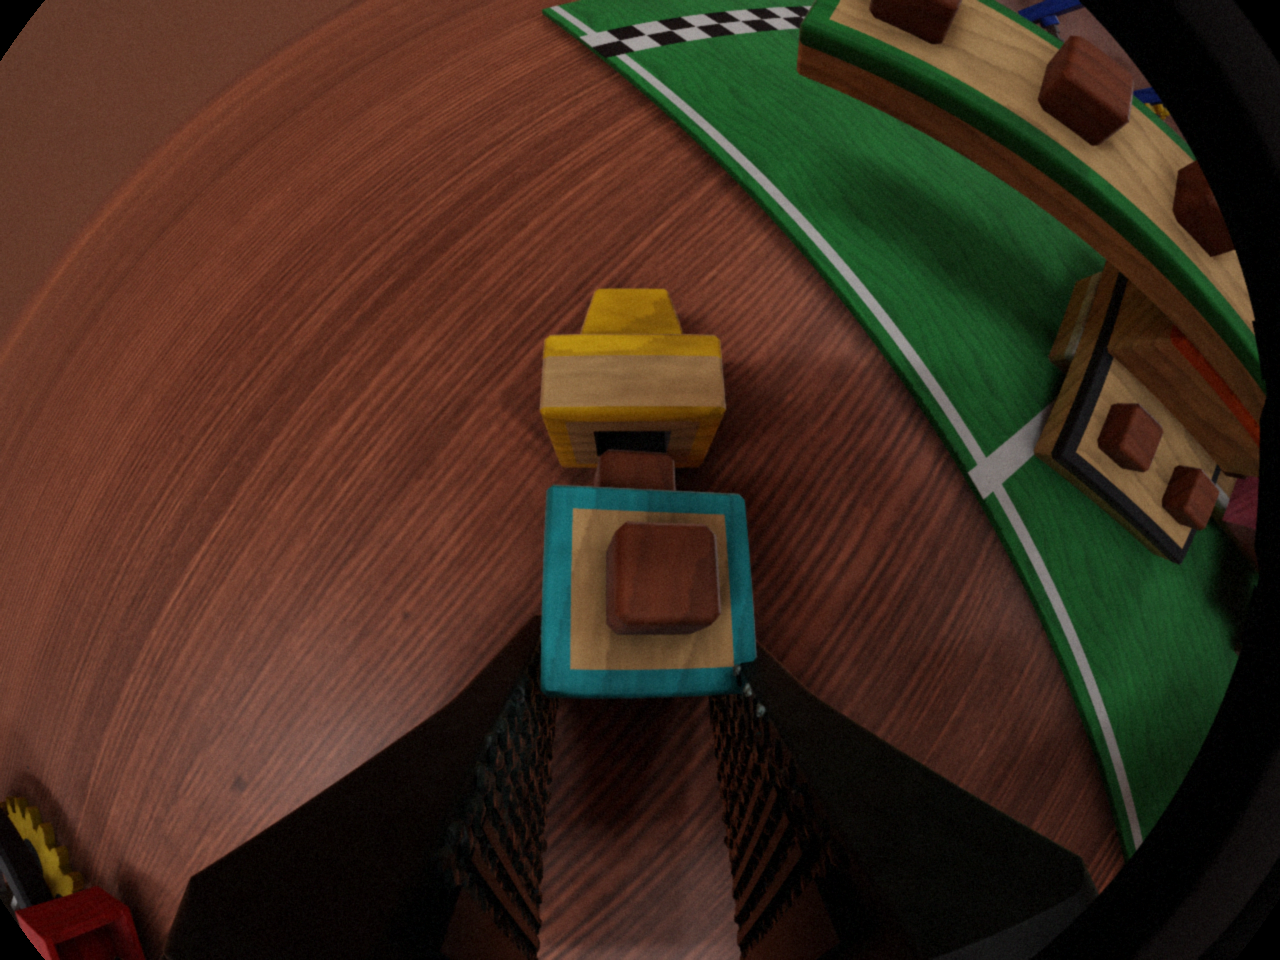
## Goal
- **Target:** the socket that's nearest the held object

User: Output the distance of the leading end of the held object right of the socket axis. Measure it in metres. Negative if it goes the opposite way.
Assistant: 0.000
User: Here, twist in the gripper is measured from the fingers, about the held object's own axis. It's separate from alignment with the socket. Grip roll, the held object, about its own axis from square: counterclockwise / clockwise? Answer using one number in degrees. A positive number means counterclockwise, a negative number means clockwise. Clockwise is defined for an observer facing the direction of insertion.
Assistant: -9
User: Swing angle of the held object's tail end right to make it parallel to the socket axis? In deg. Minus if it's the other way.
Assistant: 0
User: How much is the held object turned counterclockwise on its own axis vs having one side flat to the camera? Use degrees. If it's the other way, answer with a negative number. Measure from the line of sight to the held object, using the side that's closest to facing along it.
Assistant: -10
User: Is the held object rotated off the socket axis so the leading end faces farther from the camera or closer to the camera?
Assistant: Farther
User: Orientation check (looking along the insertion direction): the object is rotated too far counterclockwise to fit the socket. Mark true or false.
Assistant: False
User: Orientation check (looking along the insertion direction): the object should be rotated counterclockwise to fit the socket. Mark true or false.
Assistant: True
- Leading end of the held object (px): (632, 463)
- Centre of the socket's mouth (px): (632, 444)
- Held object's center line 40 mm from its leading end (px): (635, 681)
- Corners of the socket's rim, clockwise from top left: (593, 431), (671, 431), (666, 456), (597, 456)
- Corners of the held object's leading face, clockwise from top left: (600, 445), (675, 449), (660, 478), (593, 475)
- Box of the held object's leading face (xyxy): [593, 445, 675, 478]
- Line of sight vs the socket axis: 70°
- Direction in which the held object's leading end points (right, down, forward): [-0.02, -0.92, 0.39]
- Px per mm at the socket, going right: 5.2
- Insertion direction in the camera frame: [-0.01, -0.96, 0.28]
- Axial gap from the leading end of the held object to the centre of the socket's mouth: 0.004 m
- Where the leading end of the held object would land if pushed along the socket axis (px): (632, 443)
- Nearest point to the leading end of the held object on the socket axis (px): (632, 464)
